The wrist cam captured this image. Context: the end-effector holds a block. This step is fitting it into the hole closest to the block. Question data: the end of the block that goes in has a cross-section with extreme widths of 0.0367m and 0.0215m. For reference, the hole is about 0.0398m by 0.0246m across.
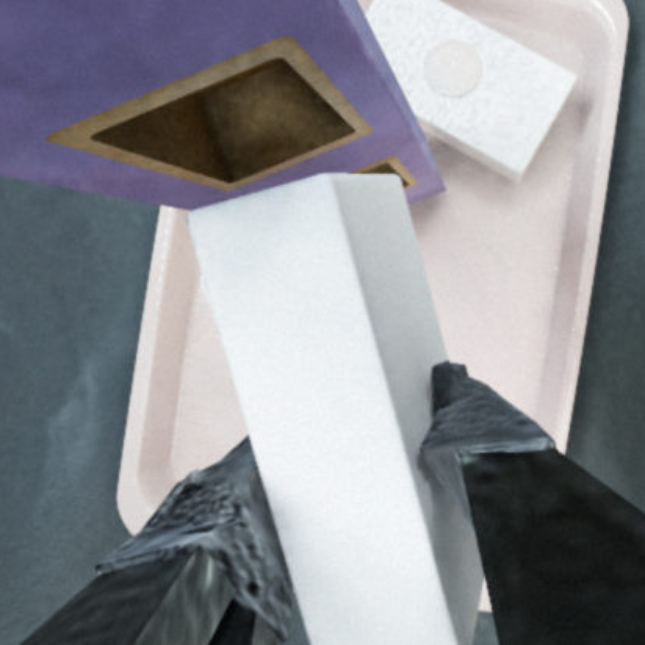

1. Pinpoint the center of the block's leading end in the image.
(308, 189)
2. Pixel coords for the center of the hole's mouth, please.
(250, 134)
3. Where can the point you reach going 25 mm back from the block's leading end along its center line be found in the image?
(349, 340)
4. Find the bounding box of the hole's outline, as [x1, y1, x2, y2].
[84, 55, 357, 183]
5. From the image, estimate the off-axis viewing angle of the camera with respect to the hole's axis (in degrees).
71
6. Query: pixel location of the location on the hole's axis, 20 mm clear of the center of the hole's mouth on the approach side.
(298, 261)
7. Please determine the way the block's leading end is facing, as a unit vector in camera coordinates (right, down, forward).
[-0.25, -0.96, -0.07]
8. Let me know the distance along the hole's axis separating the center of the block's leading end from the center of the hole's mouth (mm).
8.9
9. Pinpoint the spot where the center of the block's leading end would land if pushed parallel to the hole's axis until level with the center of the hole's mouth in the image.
(288, 138)
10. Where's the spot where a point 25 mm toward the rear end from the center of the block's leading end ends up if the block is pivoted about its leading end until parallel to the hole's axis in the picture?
(364, 337)
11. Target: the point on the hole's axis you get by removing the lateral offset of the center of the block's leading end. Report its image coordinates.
(271, 190)
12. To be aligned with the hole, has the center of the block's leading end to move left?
Yes
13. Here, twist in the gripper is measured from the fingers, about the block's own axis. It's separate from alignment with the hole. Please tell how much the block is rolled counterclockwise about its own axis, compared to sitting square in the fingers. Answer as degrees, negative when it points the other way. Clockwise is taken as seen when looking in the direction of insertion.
9
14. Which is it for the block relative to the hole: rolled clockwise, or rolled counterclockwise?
Counterclockwise
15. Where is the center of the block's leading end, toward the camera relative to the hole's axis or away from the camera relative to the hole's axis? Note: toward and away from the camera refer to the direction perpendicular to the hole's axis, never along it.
Away
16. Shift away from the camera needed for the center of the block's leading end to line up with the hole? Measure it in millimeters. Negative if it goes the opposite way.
-7.3
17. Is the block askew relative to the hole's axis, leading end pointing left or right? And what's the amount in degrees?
5° right
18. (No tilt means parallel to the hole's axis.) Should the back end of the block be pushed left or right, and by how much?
Right, 5°
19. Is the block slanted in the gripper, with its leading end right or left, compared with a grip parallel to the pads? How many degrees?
0°
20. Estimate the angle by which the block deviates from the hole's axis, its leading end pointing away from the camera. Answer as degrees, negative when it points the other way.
-8
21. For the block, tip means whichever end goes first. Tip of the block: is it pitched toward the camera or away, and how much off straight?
Toward, 8°
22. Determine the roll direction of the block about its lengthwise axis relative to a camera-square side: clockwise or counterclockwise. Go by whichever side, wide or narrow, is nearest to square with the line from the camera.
Counterclockwise
